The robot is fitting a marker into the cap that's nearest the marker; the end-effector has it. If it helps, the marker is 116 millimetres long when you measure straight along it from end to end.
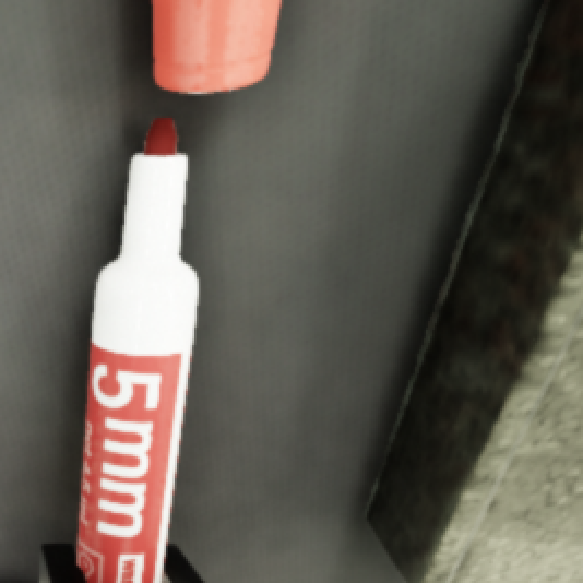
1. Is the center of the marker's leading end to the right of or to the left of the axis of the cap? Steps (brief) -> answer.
Leading end at (163, 118), cap at (209, 77)
Gap along the axis ≈ 6.3 mm
Pushed straight in, it lands at (165, 73)
Its miss has a component of 45.0 px to the left
Scale that way ≈ 7.11 px/mm
Offset = 45.0 / 7.11 = 6.3 mm
Final answer: left
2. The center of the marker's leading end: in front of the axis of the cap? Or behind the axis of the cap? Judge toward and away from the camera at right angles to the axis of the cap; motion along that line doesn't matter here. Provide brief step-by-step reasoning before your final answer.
Leading end at (163, 118), cap at (209, 77)
Gap along the axis ≈ 6.3 mm
Pushed straight in, it lands at (165, 73)
Its miss has a component of 7.8 px away from the viewer
Scale that way ≈ 1.85 px/mm
Offset = 7.8 / 1.85 = 4.2 mm
Final answer: behind
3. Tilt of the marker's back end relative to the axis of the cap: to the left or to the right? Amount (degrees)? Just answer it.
3° left
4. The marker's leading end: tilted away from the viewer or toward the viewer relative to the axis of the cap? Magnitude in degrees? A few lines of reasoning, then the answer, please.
Leading end at (163, 118)
50 mm back along its center line: (133, 419)
If it were straight, that would be at (150, 389)
The difference has a component of 37.1 px toward the viewer
At about 3.01 px/mm, that's 37.1 / 3.01 = 12.3 mm
Its back end leans asin(12.3 / 50) = 14° that way, so its leading end points away from the viewer
Final answer: 14° away
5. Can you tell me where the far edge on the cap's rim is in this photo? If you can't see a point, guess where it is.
(209, 65)
